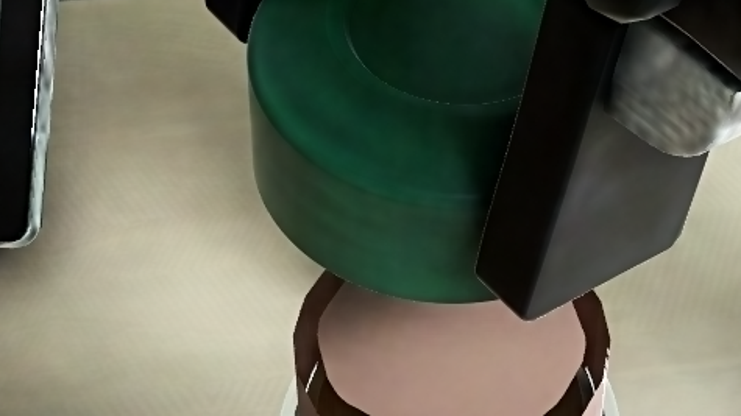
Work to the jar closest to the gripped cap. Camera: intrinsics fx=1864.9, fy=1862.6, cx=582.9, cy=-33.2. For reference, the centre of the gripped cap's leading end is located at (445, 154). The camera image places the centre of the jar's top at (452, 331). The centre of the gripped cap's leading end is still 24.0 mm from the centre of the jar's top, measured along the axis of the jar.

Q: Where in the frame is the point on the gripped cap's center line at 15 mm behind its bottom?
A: (455, 52)
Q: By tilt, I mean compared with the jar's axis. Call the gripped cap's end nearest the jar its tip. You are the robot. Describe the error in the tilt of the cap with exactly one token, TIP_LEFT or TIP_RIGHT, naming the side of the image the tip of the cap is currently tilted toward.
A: TIP_LEFT
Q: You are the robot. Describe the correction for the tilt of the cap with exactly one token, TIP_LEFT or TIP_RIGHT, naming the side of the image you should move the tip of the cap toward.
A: TIP_RIGHT
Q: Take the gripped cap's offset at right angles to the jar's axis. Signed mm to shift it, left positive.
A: -1 mm
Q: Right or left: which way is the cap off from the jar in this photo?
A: It's off to the left.
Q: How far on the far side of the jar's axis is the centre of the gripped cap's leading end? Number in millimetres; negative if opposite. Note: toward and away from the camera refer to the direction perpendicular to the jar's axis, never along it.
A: 5
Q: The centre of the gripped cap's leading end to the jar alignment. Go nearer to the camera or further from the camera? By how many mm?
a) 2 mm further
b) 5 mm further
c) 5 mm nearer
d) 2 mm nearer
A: c
